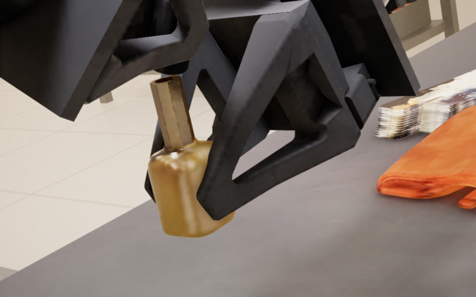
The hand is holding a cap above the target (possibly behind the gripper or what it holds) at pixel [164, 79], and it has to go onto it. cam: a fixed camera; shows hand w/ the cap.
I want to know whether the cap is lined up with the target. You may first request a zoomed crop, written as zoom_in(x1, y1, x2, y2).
zoom_in(110, 10, 220, 120)
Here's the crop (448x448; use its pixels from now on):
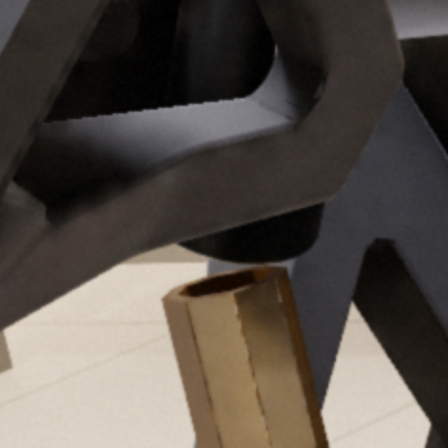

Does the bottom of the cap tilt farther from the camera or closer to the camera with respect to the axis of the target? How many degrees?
18° farther

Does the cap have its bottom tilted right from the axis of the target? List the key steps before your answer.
Bottom at [232, 228]
10 mm back along its center line: [248, 130]
If it were straight, that would be at [208, 122]
The difference has a component of 37.4 px right
At about 11.02 px/mm, that's 37.4 / 11.02 = 3.4 mm
Its top leans asin(3.4 / 10) = 20° that way, so its bottom points left
Answer: No
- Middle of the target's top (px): [223, 282]
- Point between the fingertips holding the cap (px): [281, 105]
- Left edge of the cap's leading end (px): [147, 220]
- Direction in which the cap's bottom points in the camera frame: [-0.19, 0.84, 0.52]
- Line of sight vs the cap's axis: 63°
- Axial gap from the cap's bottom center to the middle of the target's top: 4.7 mm
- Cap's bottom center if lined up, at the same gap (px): [212, 233]
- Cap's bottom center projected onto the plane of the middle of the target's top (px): [244, 277]
